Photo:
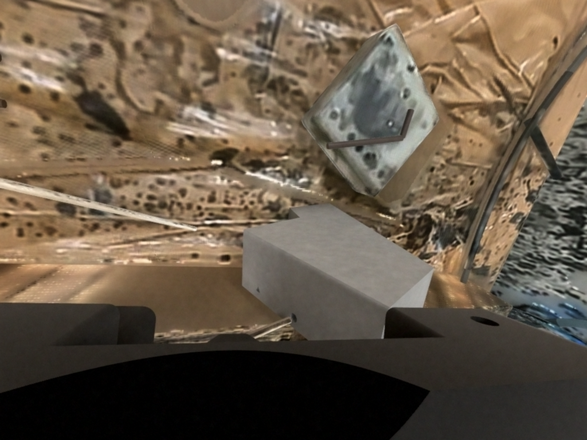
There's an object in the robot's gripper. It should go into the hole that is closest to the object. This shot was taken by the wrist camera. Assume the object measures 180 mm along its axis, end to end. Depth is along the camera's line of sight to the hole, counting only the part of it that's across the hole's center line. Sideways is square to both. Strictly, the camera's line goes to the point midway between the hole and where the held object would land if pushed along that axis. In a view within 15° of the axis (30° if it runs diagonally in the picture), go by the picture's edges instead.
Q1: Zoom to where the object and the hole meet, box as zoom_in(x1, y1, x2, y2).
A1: zoom_in(240, 280, 340, 380)
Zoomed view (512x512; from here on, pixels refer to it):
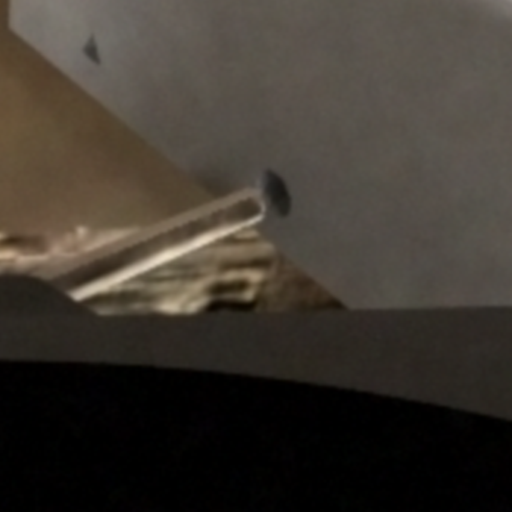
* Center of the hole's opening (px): [273, 194]
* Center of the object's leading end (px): [259, 201]
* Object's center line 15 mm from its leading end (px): [128, 256]
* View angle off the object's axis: 65°
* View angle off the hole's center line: 55°
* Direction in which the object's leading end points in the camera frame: [0.84, -0.14, 0.53]
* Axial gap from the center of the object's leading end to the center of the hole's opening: 1.6 mm
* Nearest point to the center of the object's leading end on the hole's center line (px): [262, 200]
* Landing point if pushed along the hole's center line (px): [270, 194]
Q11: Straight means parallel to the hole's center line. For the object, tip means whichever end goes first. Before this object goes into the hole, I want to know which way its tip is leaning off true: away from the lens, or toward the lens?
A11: Toward the lens
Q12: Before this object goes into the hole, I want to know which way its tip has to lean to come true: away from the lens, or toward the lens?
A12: Away from the lens
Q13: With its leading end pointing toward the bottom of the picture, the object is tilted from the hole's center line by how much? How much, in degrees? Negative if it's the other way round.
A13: +7
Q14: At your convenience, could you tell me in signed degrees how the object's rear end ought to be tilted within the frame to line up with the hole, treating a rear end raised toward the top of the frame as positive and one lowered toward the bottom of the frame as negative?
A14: -7°
